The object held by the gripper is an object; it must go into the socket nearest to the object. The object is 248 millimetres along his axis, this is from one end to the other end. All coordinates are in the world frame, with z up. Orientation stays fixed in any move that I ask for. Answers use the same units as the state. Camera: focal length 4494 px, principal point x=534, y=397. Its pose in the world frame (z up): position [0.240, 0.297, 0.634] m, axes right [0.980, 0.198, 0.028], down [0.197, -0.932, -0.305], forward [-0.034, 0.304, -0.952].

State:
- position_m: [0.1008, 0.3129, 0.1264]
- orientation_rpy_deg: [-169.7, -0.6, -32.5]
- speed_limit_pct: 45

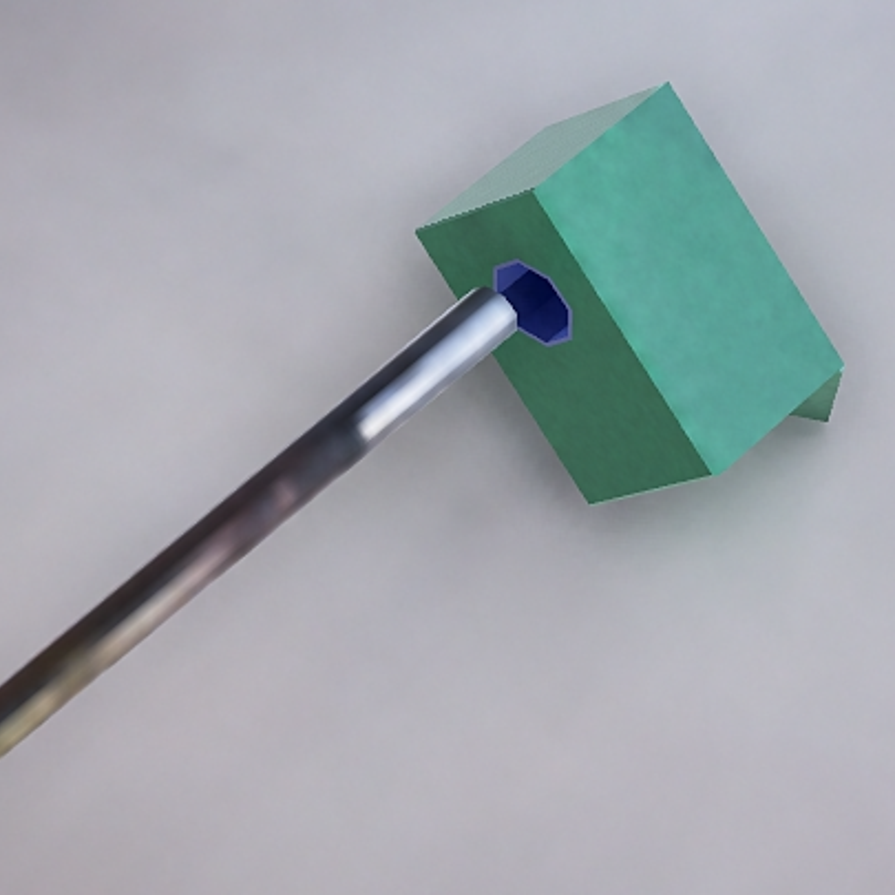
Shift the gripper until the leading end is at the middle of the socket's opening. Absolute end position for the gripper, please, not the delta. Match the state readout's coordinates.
[0.1050, 0.3163, 0.1209]

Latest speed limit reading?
45%
